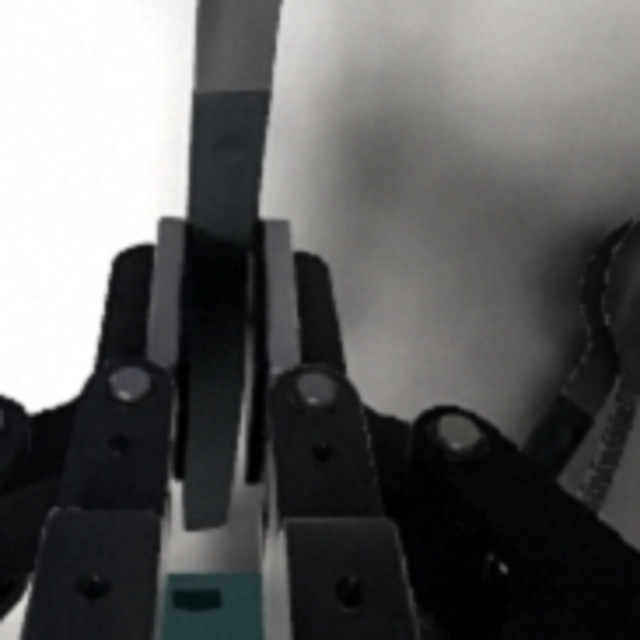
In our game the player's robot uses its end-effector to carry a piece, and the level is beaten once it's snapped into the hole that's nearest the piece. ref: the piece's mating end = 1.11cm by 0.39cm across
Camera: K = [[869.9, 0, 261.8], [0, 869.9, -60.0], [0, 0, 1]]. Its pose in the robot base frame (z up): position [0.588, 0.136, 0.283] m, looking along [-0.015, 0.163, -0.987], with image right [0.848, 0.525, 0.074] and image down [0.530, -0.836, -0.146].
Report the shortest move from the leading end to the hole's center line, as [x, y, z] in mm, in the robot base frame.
[-0.8, 0.0, -0.6]

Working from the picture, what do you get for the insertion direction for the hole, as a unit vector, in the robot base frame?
[0.42, -0.72, -0.56]

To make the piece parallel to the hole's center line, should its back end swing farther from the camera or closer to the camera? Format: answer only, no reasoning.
Closer

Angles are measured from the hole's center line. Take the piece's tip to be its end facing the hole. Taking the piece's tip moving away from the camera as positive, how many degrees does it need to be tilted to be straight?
1.7°

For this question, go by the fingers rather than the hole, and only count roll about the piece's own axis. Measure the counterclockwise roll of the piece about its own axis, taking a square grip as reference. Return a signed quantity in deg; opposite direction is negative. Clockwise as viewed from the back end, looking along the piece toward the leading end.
8.9

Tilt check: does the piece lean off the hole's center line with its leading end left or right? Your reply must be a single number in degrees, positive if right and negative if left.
-0.4

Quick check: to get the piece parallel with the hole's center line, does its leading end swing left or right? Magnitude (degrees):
Right, 0.4°
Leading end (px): (204, 525)
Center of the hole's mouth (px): (197, 600)
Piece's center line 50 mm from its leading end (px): (216, 360)
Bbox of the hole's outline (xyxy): [172, 589, 222, 610]
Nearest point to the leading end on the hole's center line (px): (201, 521)
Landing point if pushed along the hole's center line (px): (200, 603)
